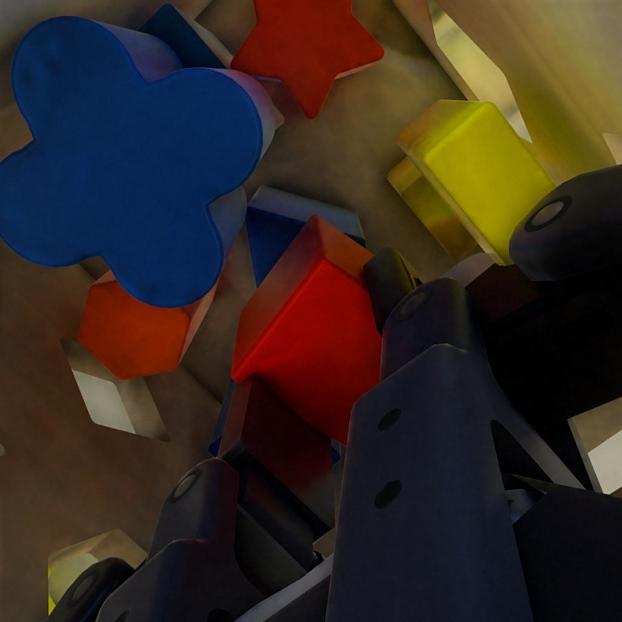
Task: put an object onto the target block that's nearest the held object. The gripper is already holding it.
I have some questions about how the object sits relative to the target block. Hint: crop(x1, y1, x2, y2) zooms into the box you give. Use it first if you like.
crop(180, 160, 450, 430)
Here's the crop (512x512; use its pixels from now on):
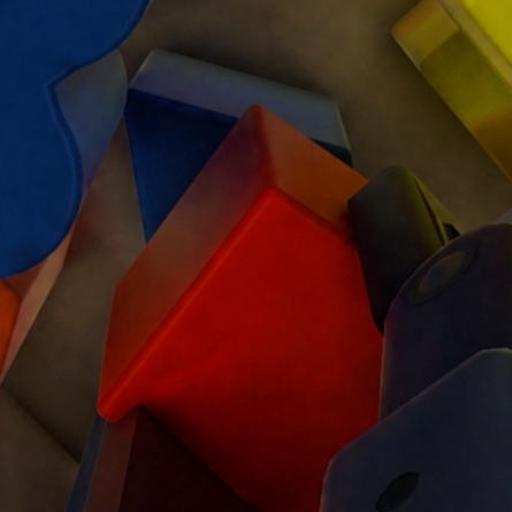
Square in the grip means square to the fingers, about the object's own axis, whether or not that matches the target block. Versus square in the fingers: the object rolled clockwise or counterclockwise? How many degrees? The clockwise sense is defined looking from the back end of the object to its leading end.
counterclockwise, 13 deg
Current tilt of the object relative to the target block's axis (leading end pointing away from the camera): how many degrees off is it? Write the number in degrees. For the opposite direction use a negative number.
-2
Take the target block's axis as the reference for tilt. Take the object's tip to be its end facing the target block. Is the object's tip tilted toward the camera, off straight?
Yes.
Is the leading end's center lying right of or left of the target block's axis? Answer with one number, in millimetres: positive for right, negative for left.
3.3
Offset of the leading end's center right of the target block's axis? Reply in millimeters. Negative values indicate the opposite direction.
3.3
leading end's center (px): [283, 266]
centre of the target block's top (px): [256, 235]
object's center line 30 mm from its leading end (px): [286, 367]
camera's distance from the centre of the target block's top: 16.0 cm
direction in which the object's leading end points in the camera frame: [0.02, -0.34, 0.94]
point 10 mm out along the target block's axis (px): [256, 258]
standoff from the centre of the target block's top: 13.3 mm
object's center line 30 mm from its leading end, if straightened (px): [287, 359]
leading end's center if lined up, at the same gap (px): [255, 266]
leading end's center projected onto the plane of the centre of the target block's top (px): [282, 235]
